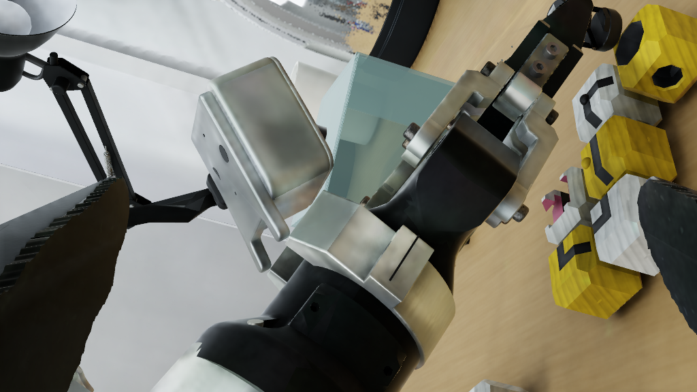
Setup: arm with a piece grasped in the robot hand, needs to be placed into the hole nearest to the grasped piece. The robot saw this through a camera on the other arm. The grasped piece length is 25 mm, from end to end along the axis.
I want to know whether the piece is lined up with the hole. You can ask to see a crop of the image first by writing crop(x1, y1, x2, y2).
crop(570, 0, 690, 120)
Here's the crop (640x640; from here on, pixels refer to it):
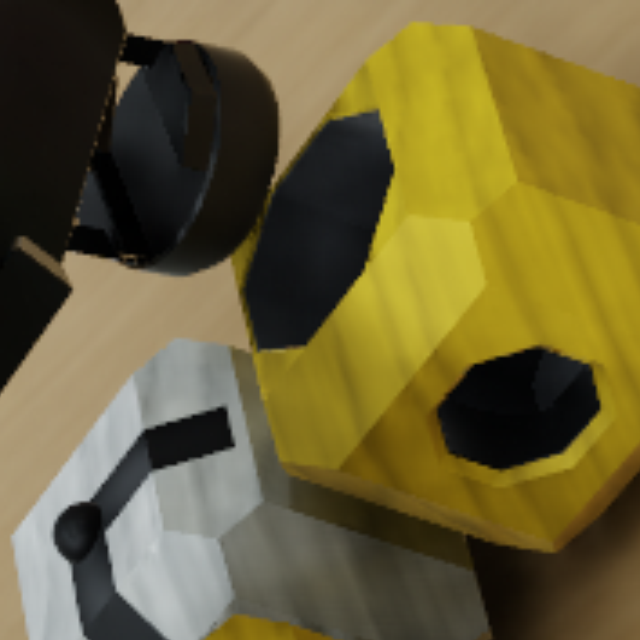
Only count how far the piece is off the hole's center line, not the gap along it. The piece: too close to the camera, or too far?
Too far
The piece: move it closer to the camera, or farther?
Closer
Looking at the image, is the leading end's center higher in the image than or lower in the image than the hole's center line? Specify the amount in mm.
Higher, 2 mm
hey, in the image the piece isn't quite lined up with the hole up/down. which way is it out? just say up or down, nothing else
up
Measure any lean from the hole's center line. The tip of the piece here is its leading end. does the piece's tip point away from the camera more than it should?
yes
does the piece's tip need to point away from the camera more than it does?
no
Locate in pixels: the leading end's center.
(225, 167)
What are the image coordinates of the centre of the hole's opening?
(315, 230)
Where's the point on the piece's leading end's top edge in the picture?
(257, 56)
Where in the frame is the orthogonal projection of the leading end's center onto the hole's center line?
(247, 206)
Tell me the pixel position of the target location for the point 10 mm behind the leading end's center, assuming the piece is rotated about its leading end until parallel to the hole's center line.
(107, 126)
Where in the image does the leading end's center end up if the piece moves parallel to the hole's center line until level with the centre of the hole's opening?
(291, 190)
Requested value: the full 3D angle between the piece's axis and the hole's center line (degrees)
9 degrees
